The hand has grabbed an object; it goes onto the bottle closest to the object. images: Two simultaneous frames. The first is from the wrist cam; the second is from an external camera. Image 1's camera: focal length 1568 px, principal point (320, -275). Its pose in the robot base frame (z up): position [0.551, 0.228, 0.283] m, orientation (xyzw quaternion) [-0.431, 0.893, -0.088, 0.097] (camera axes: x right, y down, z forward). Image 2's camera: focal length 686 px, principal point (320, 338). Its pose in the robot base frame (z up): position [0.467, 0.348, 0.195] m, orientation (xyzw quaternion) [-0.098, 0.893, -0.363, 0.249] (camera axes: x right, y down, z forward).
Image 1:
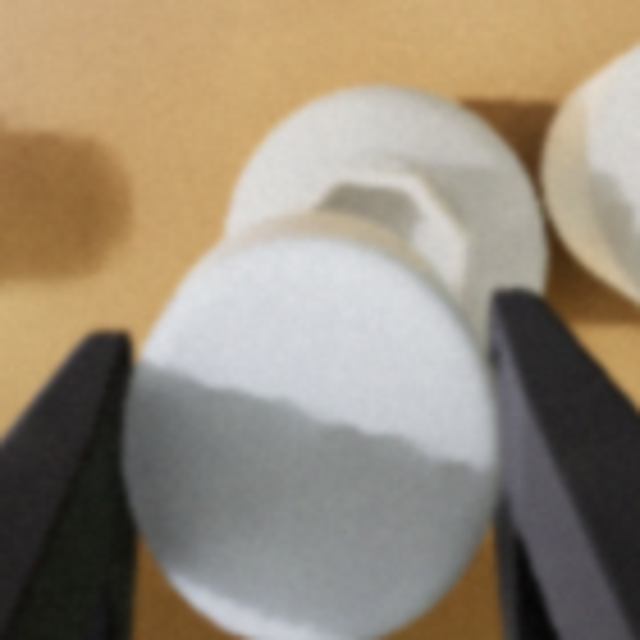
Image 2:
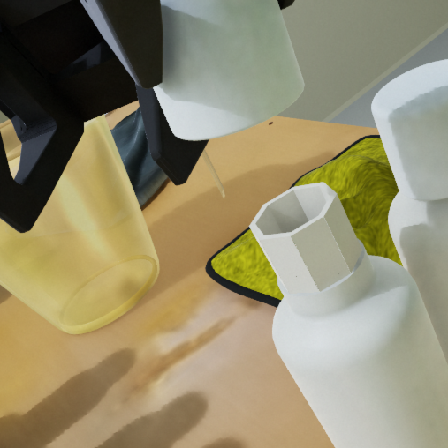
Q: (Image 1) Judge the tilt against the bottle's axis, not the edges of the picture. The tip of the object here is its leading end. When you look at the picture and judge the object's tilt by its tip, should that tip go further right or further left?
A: The tip should go further right.
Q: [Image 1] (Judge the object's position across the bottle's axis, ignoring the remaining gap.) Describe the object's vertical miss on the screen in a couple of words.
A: Too far down
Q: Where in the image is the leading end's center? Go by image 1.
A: (313, 380)
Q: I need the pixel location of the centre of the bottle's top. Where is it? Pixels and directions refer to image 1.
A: (364, 273)
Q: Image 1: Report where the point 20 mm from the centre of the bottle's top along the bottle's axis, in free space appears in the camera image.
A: (346, 296)
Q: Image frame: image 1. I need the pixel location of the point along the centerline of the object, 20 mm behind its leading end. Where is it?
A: (313, 432)
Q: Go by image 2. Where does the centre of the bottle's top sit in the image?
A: (292, 209)
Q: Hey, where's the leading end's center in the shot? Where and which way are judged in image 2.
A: (238, 107)
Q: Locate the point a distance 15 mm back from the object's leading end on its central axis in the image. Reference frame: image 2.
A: (206, 22)
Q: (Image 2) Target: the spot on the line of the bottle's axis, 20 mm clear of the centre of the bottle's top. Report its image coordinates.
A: (250, 124)
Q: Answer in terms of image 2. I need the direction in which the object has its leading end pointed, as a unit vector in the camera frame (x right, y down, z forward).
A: [0.29, 0.75, 0.60]
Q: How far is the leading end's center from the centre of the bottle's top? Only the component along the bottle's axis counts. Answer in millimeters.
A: 25.8 mm
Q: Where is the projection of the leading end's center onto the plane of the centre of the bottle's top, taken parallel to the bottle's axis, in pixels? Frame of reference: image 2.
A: (295, 222)
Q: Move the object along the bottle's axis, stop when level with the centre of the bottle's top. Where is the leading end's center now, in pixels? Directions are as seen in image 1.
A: (341, 335)
